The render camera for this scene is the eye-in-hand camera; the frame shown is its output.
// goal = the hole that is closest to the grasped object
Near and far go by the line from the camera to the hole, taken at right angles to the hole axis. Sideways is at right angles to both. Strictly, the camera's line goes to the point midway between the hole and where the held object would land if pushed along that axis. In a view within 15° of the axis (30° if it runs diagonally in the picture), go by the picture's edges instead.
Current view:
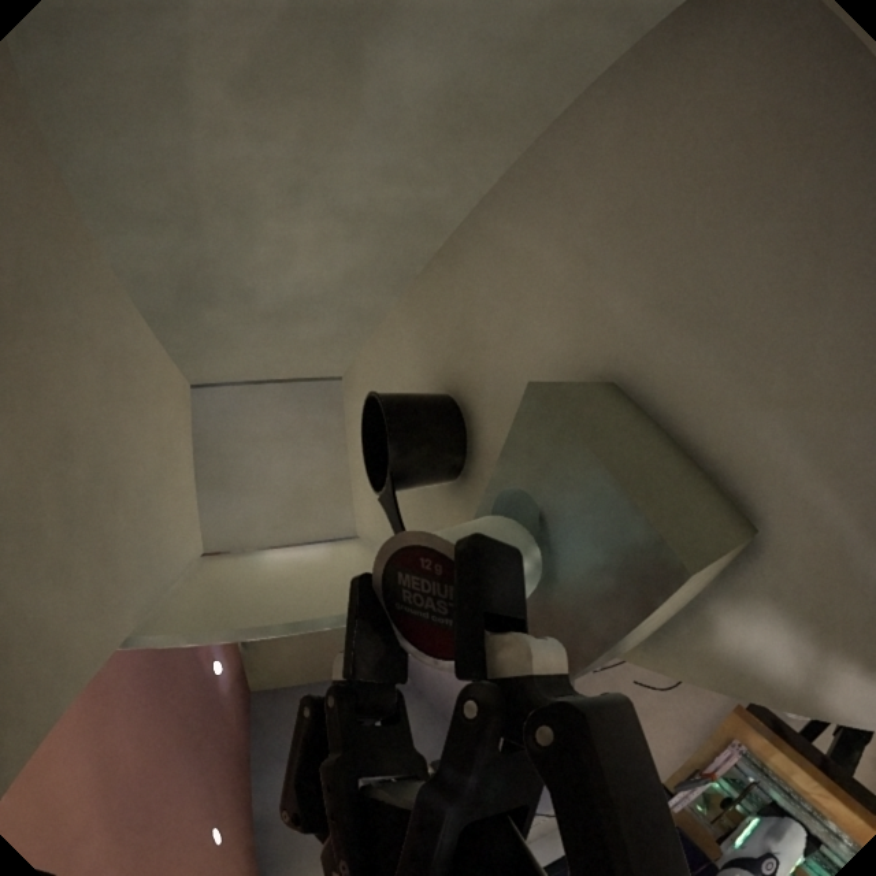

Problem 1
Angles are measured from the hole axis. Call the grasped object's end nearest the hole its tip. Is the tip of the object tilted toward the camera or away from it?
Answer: away

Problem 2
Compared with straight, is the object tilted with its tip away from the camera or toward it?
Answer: It's tilted with its tip away from the camera.

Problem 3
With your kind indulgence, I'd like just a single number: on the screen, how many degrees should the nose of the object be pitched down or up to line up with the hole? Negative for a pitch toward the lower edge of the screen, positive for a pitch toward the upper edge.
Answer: -11°

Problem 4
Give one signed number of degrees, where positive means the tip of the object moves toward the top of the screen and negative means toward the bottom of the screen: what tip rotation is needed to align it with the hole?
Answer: -11
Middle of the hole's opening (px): [517, 537]
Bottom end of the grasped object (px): [501, 558]
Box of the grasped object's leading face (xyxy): [463, 514, 543, 599]
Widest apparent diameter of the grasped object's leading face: 90 px
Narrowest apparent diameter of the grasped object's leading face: 75 px
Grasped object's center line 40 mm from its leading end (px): [438, 599]
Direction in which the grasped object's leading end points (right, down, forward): [0.61, -0.10, 0.79]
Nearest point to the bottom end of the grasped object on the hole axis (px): [498, 542]
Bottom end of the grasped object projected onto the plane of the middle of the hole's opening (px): [519, 553]
